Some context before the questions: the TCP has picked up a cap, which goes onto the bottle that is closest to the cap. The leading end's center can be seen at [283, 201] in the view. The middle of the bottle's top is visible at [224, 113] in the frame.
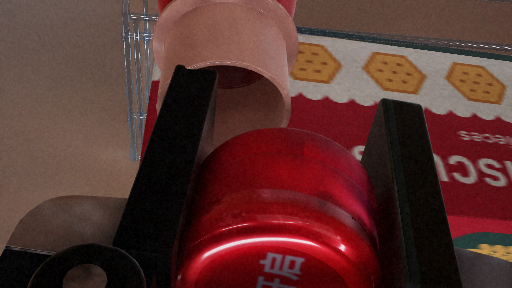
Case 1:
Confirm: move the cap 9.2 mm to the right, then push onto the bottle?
No. That move goes the wrong way. Swing the cap's tail end 7.8° to the right and 13.1° away from the viewer, pivoting on its leading end. Move the cap 9.2 mm to the left. Then push it straight on.

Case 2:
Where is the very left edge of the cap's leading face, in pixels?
[193, 195]

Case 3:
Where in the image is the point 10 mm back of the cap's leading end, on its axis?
[278, 248]

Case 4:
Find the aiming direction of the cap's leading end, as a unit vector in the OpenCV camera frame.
[0.11, -0.58, 0.81]

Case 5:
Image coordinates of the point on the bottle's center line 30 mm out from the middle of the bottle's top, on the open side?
[222, 266]

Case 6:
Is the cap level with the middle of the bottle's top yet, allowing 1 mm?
no

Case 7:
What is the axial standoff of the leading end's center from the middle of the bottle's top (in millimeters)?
18.5

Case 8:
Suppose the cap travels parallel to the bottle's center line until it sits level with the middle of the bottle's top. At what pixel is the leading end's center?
[276, 115]

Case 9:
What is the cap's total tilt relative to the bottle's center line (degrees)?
15.2
